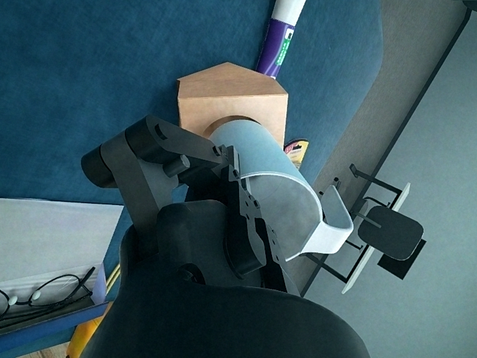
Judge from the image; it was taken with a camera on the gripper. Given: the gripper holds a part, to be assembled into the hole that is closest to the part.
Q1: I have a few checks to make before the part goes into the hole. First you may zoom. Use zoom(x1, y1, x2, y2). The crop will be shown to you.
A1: zoom(190, 70, 330, 210)
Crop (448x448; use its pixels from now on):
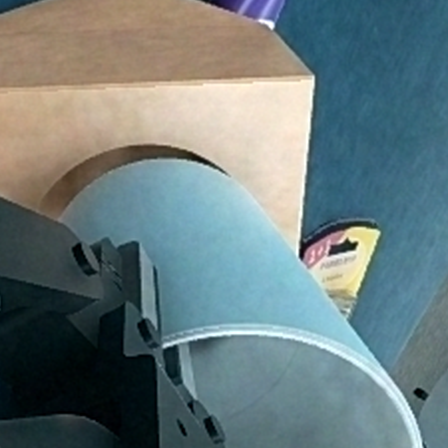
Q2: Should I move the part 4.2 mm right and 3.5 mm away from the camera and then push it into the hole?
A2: No. That move goes the wrong way. Move the part 4.2 mm left and 3.5 mm away from the camera. Then guide it straight in.
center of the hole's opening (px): [143, 257]
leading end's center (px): [160, 264]
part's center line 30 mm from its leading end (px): [173, 317]
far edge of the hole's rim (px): [168, 351]
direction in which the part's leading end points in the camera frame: [-0.12, -0.53, 0.84]
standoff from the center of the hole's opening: 13.5 mm
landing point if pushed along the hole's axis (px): [154, 243]
